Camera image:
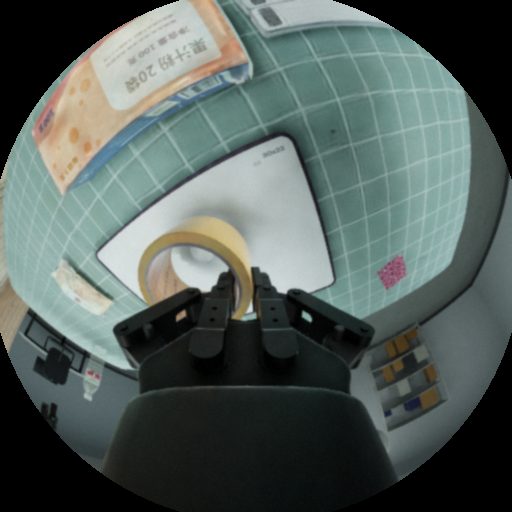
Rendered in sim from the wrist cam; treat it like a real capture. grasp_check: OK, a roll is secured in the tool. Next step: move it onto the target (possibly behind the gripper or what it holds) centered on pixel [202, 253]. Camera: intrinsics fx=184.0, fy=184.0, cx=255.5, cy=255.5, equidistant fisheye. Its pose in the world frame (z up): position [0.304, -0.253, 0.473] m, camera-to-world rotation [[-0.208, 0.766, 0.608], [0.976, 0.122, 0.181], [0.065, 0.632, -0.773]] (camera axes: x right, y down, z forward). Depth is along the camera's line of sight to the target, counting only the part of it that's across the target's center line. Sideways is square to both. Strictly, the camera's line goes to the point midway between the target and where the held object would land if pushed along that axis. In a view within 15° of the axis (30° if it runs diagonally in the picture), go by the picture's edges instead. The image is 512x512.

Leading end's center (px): [204, 261]
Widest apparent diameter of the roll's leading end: 89 px
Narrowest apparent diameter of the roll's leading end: 80 px
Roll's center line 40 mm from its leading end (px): [195, 281]
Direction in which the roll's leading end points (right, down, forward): [-0.06, -0.39, 0.92]
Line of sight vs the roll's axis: 28°
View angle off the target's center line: 40°
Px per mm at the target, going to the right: 0.9
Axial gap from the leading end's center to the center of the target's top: 14.4 mm
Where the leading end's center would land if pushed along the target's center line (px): [206, 252]
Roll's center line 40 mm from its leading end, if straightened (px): [198, 291]

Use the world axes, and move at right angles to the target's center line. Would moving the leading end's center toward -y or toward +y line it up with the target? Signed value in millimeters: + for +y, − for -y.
-4.7

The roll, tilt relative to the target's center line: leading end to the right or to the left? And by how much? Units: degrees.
Right, 6°

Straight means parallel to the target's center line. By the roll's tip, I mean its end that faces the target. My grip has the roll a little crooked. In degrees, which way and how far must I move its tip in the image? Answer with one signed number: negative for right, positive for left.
6°

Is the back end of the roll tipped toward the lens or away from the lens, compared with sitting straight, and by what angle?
Toward the lens, 15°

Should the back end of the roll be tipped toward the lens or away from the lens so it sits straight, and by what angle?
Away from the lens, 15°

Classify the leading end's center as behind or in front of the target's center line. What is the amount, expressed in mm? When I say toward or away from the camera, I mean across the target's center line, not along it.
In front, 2.0 mm

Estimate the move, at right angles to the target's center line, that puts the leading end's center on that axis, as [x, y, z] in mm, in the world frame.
[1.3, -4.7, 0.0]

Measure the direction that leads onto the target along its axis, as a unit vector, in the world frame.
[0.00, 0.00, -1.00]
